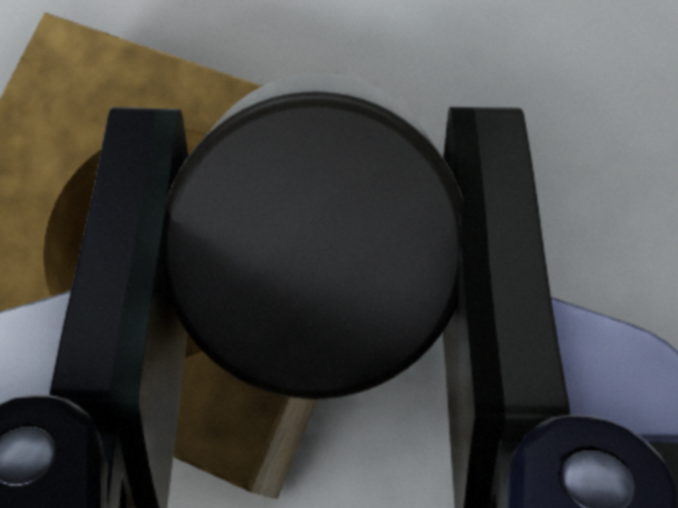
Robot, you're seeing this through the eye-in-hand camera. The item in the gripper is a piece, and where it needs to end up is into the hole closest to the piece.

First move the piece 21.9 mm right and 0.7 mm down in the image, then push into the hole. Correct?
Not yet. That move goes the wrong way. Swing the piece's rear end 4 deg left and 26 deg up in the image, pivoting on its bottom. Shift the piece 21.9 mm left and 0.7 mm down in the image. Then push it straight in.
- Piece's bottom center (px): [316, 202]
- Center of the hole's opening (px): [158, 240]
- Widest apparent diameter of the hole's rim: 244 px
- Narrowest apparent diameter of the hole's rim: 223 px
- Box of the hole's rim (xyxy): [43, 127, 276, 363]
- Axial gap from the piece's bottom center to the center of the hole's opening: 11.3 mm
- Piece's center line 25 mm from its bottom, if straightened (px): [288, 127]
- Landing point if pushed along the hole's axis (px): [325, 228]
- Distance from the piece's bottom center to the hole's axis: 21.9 mm
